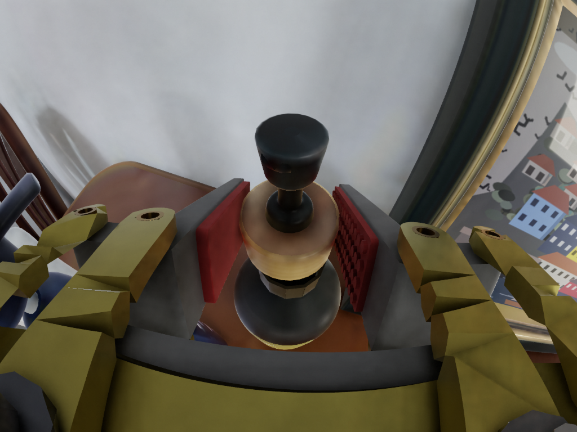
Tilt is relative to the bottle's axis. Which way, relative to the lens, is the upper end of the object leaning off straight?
Away from the lens

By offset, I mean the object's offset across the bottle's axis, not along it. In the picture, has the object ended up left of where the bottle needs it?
Yes

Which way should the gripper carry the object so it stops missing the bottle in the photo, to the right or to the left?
It should carry it to the right.

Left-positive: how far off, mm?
2 mm

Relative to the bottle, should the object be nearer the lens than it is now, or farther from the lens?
Nearer

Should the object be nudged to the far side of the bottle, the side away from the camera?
No

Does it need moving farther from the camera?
No.
